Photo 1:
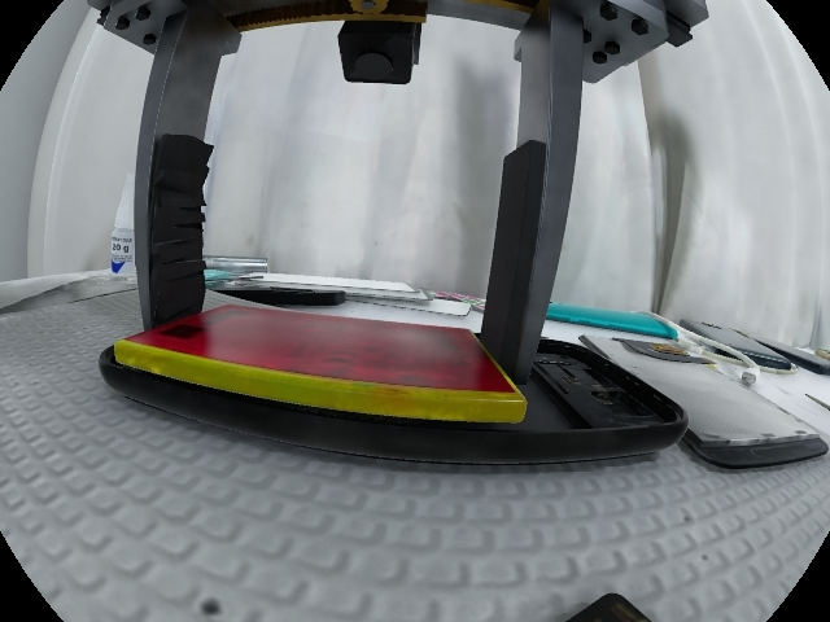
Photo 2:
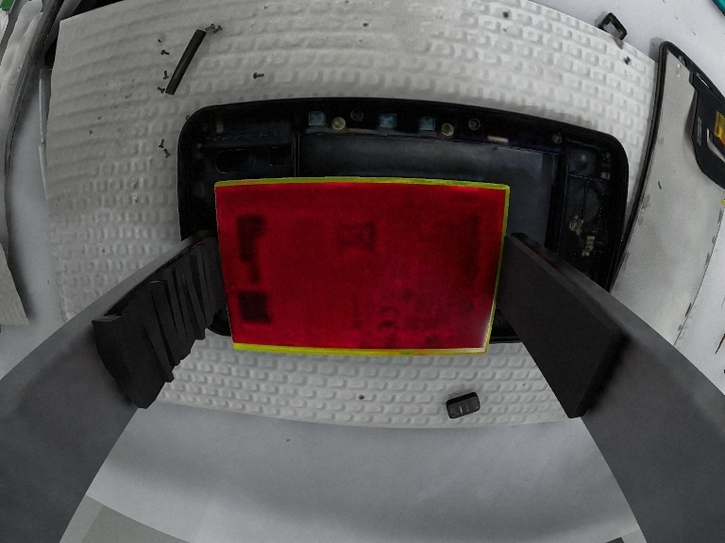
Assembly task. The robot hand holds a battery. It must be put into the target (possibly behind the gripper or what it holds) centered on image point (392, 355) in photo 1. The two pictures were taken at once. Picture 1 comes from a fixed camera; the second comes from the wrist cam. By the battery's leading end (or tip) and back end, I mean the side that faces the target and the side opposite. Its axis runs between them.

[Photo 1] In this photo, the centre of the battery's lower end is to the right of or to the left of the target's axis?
left

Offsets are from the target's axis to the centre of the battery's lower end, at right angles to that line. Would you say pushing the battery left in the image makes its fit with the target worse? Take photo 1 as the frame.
Yes

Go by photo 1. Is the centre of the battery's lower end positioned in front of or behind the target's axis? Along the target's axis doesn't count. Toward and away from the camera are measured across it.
in front
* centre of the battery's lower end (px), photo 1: [318, 355]
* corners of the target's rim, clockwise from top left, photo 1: [85, 355], [225, 306], [576, 341], [703, 418]
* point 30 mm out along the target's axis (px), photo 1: [404, 233]
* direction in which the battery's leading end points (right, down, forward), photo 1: [-0.10, 0.98, 0.17]
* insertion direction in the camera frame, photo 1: [-0.10, 0.98, 0.17]
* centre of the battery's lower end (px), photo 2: [360, 270]
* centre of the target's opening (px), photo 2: [422, 231]
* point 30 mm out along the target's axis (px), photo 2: [448, 264]
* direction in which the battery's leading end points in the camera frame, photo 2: [0.01, -0.31, 0.95]
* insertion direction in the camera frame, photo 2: [0.01, -0.31, 0.95]
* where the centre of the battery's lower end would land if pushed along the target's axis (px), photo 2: [360, 268]
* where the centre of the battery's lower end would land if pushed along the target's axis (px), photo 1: [317, 361]

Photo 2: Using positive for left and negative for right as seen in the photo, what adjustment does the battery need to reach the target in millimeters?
-19 mm
